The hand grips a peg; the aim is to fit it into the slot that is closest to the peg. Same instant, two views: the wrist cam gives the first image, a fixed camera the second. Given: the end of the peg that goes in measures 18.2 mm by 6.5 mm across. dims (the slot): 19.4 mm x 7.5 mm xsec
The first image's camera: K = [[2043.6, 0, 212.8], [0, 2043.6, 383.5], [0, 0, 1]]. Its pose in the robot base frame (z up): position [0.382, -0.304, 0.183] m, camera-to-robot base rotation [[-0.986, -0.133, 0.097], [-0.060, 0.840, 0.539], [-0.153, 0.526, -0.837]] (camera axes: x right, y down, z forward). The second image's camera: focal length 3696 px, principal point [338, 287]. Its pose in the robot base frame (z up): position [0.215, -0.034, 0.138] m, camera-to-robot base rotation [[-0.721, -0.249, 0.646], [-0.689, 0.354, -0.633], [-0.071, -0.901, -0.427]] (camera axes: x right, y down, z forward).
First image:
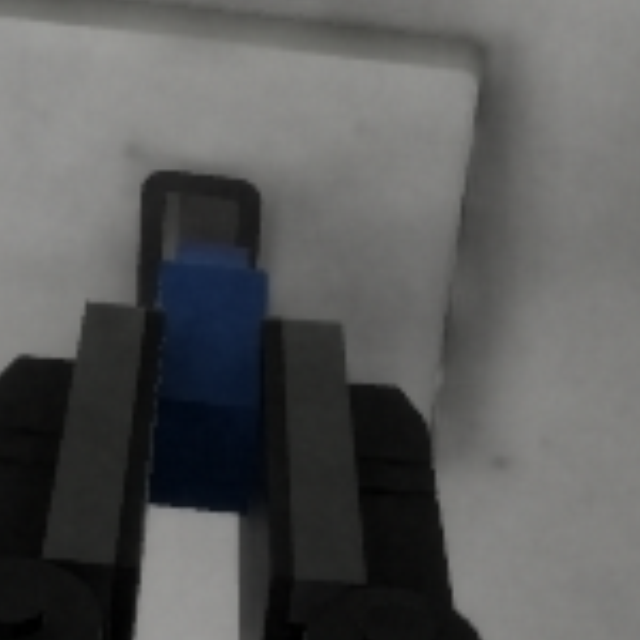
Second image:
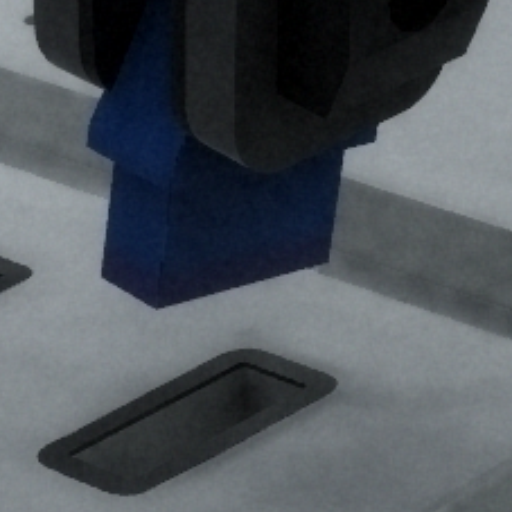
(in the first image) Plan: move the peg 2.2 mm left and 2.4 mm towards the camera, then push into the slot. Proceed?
No. That move goes the wrong way. Swing the peg's back end 6° left and 11° away from the camera, pivoting on its leading end. Shift the peg 2.2 mm left and 2.4 mm away from the camera. Then slide it straight in.
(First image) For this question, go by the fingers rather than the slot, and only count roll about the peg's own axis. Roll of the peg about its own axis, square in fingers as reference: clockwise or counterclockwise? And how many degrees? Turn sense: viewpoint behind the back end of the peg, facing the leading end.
clockwise, 1°
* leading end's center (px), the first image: [203, 334]
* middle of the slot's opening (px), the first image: [196, 281]
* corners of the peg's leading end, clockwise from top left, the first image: [178, 239], [248, 246], [227, 424], [160, 418]
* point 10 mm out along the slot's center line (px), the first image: [179, 332]
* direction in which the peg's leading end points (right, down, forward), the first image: [0.00, -0.40, 0.92]
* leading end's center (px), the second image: [215, 269]
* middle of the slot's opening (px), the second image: [188, 419]
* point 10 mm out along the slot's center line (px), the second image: [177, 302]
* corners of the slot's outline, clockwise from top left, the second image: [63, 453], [242, 360], [310, 385], [131, 481]
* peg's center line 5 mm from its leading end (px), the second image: [224, 209]
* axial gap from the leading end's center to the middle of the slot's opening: 12.7 mm
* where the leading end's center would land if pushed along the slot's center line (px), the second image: [229, 419]
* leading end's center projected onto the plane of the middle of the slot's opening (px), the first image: [223, 269]
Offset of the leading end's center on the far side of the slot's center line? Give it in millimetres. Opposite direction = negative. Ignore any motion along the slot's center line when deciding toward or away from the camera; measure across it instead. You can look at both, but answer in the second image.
-0.7
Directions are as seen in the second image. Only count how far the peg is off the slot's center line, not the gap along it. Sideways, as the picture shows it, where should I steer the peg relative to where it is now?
Further left
